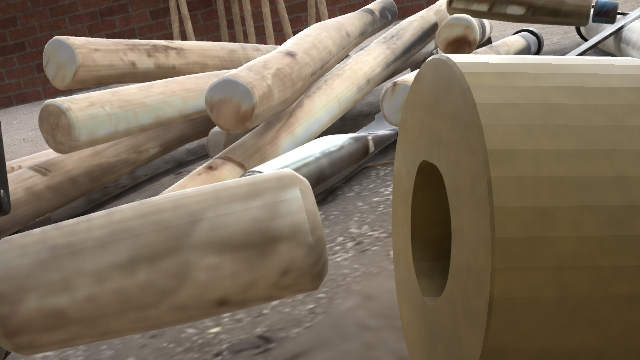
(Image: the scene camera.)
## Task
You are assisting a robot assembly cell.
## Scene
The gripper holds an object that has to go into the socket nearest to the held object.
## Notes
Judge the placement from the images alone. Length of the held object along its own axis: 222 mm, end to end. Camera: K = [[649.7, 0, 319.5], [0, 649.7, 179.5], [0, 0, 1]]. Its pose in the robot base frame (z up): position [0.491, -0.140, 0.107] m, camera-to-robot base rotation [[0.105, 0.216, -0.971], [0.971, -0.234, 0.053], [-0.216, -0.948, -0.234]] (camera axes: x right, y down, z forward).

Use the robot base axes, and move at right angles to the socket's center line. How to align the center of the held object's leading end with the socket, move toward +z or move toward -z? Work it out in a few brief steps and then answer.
Move toward the bottom of the picture ≈ 2.4 mm, along [0.29, -0.23, -0.93]
Move away from the viewer ≈ -20.5 mm, along [-0.96, -0.07, -0.28]
z: 2.4 × -0.93 + -20.5 × -0.28 = 3.5 mm
So: +z

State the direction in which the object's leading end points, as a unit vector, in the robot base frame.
[-0.12, 0.99, -0.03]

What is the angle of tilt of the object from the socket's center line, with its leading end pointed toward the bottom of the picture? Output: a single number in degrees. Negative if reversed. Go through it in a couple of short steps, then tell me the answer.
Leading end at (317, 223)
50 mm back along its center line: (151, 265)
If it were straight, that would be at (148, 225)
The difference has a component of 40.5 px toward the bottom of the picture
At about 3.46 px/mm, that's 40.5 / 3.46 = 11.7 mm
Its rear end leans asin(11.7 / 50) = 14° that way, so its leading end points toward the top of the picture
So: -14

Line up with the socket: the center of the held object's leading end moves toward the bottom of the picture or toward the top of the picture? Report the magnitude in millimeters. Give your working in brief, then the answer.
Leading end at (317, 223), socket at (428, 230)
Gap along the axis ≈ 28.4 mm
Pushed straight in, it lands at (410, 222)
Its miss has a component of 8.3 px toward the top of the picture
Scale that way ≈ 3.46 px/mm
Offset = 8.3 / 3.46 = 2.4 mm
So: Down, 2.4 mm

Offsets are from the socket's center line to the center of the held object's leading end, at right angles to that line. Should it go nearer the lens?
Yes

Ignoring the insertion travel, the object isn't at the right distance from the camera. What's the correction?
Bring it closer to the camera.

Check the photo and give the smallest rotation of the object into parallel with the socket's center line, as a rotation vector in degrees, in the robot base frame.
[-12, -2, -7]

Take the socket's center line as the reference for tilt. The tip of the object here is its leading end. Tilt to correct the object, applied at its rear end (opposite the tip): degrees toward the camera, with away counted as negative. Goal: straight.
-3°

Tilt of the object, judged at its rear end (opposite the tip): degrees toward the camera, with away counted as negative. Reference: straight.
3°

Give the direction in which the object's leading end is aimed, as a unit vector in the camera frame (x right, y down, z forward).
[0.96, -0.23, 0.18]

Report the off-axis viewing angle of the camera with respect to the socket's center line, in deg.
74°

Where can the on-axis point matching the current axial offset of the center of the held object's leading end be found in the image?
(325, 231)
